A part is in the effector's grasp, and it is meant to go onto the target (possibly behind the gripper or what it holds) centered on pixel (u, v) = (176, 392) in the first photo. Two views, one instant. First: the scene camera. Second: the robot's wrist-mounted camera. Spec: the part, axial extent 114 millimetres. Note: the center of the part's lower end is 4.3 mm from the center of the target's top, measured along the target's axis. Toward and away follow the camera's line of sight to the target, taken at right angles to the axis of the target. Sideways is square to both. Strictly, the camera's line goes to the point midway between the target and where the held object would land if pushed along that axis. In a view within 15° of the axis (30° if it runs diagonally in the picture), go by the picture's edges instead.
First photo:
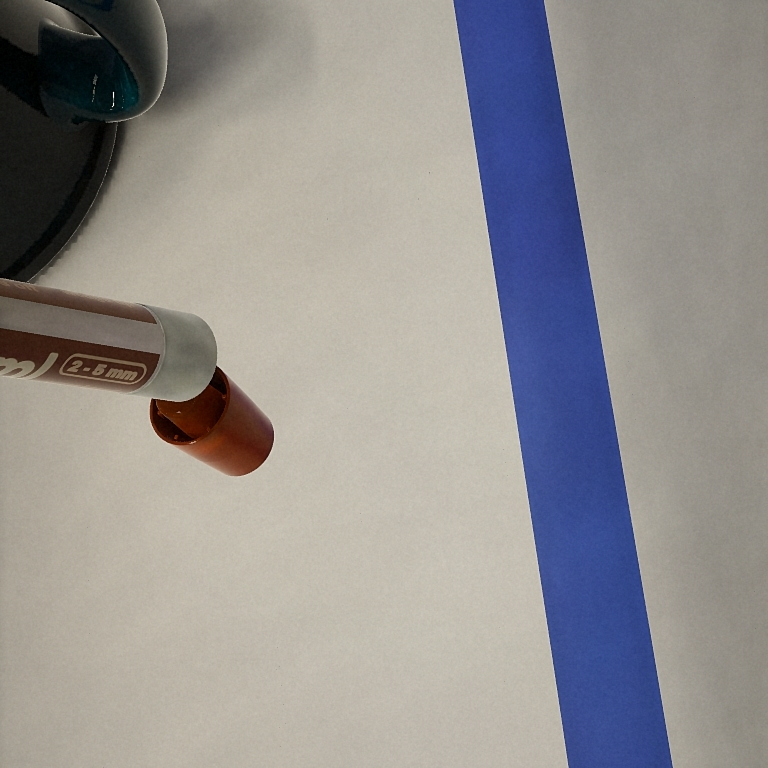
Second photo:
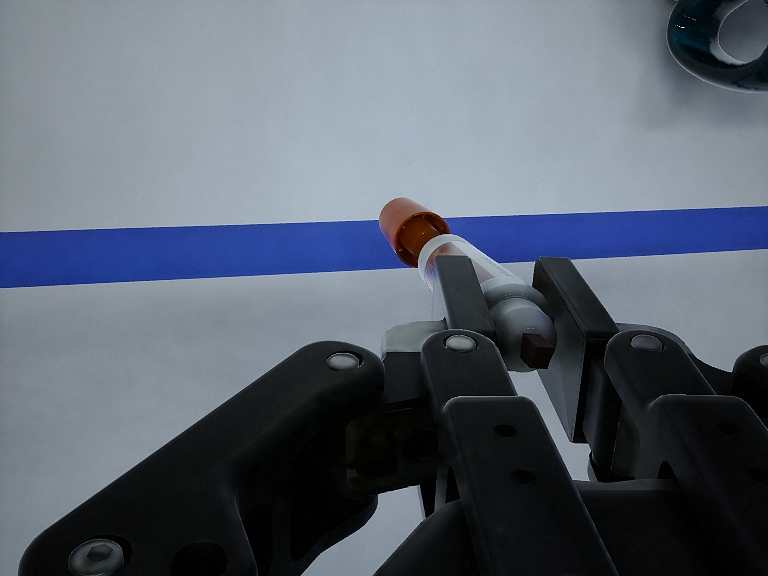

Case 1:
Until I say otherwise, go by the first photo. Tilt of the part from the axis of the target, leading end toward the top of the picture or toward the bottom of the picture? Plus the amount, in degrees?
17.4 degrees up
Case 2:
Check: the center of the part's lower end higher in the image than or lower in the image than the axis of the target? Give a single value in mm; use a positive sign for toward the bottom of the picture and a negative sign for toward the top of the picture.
-6.2
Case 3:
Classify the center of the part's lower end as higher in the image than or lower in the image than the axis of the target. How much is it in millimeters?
6.2 mm higher
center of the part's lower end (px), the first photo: (182, 357)
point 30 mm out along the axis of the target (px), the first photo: (98, 334)
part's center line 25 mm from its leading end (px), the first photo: (99, 343)
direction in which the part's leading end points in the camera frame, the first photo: [0.55, 0.09, 0.83]
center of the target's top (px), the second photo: (428, 245)
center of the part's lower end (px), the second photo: (447, 263)
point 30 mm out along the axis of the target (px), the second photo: (465, 281)
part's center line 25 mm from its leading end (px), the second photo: (459, 276)
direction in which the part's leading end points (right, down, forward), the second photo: [-0.06, -0.17, 0.98]
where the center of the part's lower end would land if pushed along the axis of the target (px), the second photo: (442, 258)
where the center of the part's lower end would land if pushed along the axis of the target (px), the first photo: (193, 365)
